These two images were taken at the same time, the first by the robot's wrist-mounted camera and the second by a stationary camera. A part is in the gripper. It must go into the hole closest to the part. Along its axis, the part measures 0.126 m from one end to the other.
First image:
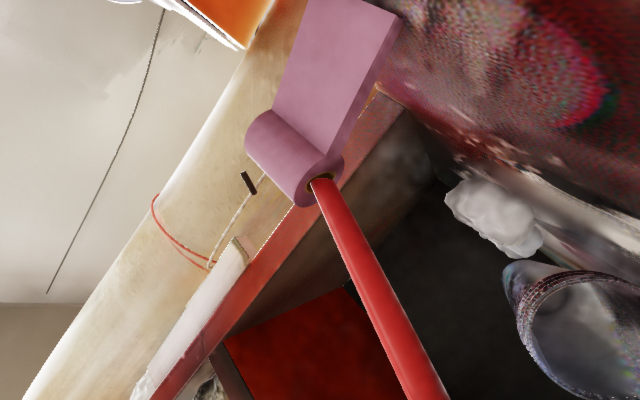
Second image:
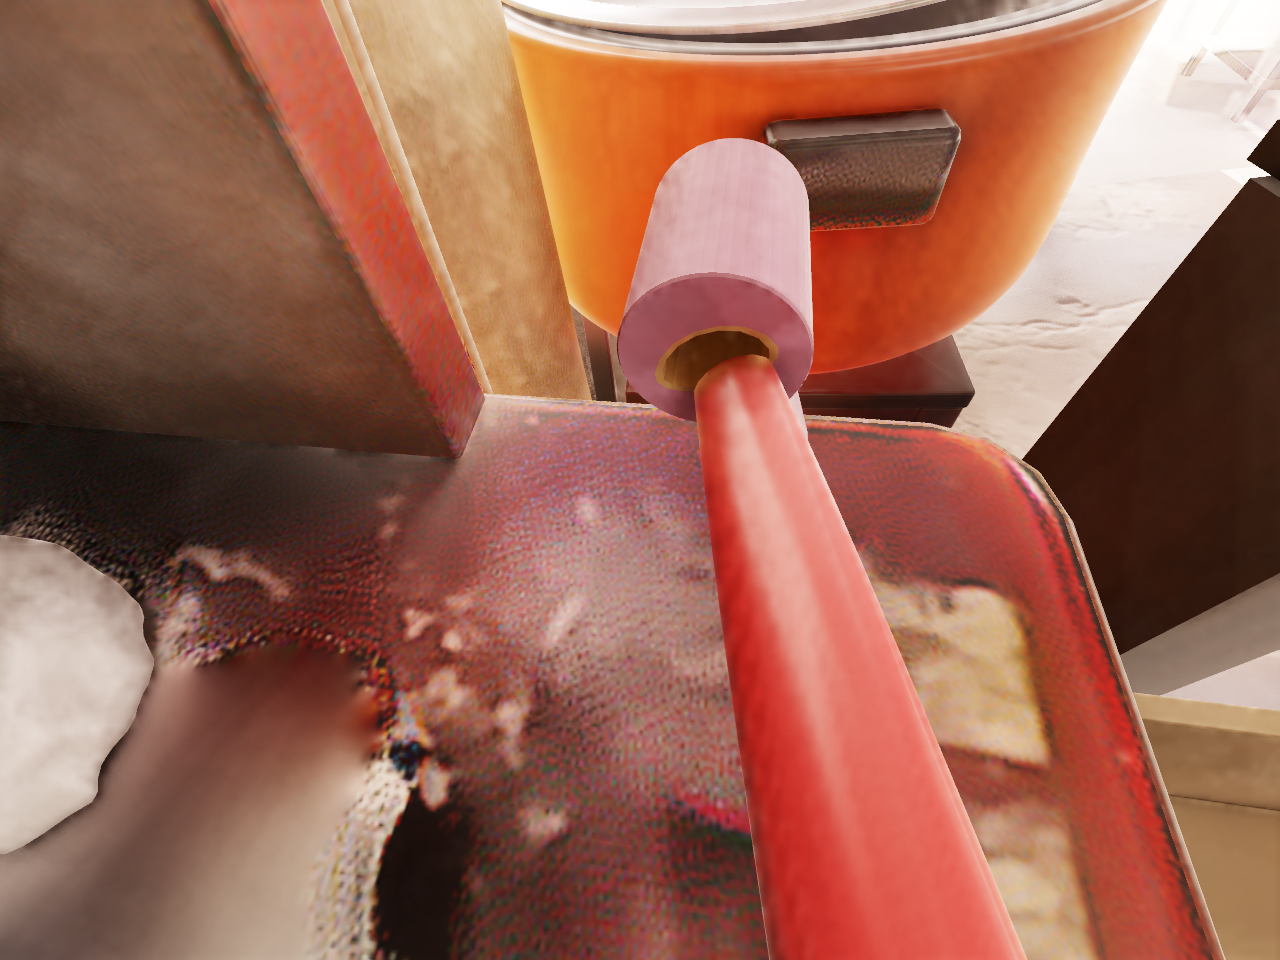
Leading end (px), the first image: (321, 181)
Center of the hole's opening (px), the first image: (320, 182)
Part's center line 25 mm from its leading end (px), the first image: (343, 224)
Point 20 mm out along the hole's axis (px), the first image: (348, 208)
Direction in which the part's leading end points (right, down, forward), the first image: [-0.38, -0.79, 0.48]
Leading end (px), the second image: (730, 374)
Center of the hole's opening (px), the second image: (711, 360)
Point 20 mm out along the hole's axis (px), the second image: (701, 449)
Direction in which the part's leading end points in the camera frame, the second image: [0.00, -0.63, 0.78]
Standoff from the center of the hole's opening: 2 mm
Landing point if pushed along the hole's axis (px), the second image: (731, 366)
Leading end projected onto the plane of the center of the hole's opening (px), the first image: (318, 179)
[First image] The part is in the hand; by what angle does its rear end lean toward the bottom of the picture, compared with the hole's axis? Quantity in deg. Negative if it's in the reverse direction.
17
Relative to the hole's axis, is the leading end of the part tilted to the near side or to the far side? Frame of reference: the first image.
Far side
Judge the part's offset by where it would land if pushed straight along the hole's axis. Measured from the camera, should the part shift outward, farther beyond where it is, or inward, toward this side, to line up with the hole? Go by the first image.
Outward
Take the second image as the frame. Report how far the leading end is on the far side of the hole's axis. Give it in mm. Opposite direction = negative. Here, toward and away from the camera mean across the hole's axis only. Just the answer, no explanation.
1
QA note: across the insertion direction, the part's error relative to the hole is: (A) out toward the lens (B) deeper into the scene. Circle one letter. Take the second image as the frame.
B
